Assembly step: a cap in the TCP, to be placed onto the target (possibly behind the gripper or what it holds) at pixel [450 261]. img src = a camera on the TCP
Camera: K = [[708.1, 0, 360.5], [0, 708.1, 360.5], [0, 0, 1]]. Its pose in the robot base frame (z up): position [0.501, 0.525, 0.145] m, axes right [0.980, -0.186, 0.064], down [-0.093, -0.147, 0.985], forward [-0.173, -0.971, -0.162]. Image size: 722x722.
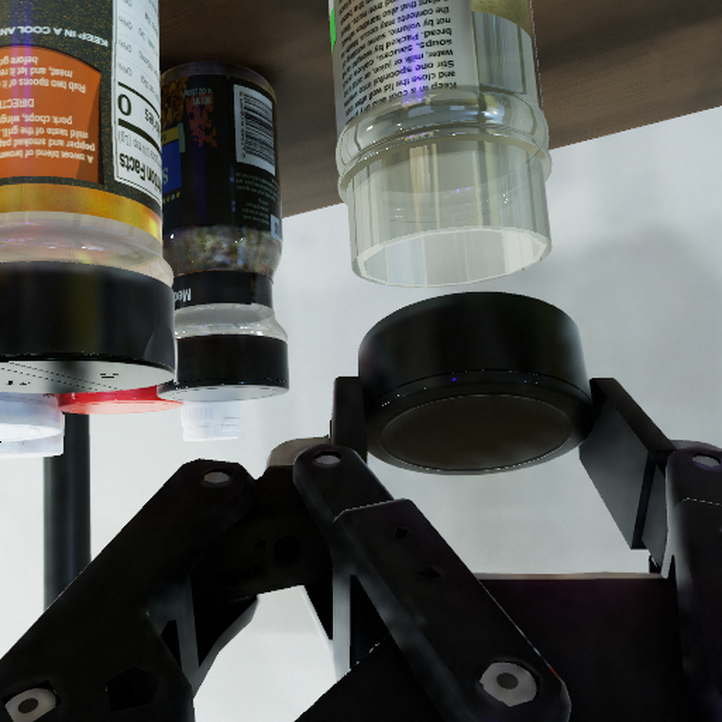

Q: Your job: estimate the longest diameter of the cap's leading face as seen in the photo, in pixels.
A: 224 px
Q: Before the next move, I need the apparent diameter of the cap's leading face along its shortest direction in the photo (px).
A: 110 px
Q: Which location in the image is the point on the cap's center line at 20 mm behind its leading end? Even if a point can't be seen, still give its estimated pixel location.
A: (474,428)
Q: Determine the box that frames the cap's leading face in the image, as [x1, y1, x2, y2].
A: [358, 290, 581, 402]
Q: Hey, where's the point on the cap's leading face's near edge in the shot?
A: (462,291)
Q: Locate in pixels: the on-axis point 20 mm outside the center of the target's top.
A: (457,337)
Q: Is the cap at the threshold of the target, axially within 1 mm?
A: No
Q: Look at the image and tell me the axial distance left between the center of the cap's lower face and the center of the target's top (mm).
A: 25 mm
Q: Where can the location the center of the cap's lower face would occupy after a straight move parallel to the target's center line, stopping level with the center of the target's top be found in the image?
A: (458,258)
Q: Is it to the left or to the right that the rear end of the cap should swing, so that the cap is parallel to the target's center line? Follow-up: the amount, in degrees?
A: 0°
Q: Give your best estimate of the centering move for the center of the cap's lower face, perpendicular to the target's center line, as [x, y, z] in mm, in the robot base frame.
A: [-2.3, -2.0, 0.0]
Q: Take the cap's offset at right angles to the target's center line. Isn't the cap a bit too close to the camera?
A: Yes
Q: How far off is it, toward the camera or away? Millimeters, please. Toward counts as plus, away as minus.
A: +2 mm
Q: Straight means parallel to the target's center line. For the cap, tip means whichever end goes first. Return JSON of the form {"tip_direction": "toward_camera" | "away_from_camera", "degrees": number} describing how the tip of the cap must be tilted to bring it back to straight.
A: {"tip_direction": "toward_camera", "degrees": 21}
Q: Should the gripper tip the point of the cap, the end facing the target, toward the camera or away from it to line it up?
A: Toward the camera
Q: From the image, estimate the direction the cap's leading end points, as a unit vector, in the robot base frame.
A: [-0.01, -0.35, -0.94]
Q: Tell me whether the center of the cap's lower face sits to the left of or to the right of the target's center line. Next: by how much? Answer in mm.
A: Right, 2 mm
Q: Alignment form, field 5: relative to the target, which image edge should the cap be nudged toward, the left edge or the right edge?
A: Left edge
